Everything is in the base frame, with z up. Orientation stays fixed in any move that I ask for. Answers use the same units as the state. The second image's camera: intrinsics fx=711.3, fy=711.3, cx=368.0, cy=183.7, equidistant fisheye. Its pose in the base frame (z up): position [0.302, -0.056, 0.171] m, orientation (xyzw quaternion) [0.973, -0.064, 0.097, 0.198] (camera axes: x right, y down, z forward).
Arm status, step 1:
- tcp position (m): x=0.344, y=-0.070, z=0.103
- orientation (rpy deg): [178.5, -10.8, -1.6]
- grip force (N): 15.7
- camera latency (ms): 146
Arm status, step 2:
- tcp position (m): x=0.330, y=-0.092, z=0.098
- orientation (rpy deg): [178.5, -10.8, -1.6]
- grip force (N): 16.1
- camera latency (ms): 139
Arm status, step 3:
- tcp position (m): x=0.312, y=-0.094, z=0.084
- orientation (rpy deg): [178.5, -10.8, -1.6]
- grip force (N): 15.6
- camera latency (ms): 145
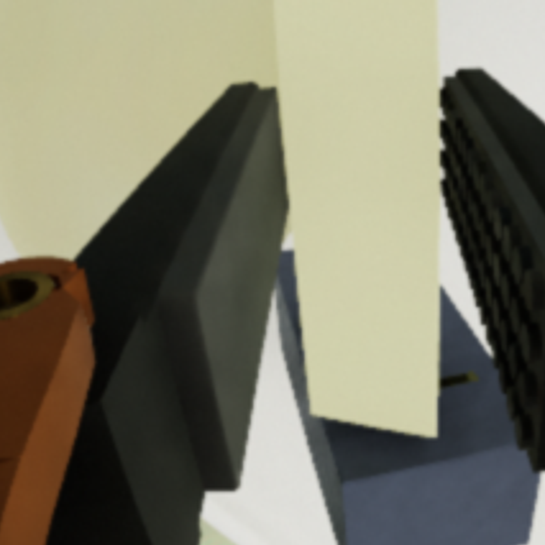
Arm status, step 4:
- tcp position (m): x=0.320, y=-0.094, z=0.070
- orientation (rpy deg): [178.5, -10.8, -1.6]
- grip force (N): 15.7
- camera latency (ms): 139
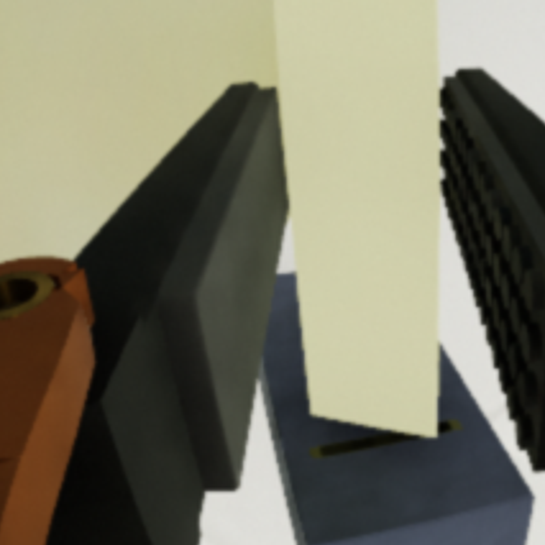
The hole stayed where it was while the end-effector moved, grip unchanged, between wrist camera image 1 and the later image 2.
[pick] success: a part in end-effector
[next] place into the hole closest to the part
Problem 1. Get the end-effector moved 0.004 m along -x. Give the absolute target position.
x=0.316, y=-0.094, z=0.070

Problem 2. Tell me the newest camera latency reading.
139 ms

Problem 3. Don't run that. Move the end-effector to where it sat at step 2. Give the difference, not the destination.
x=0.010, y=0.002, z=0.028
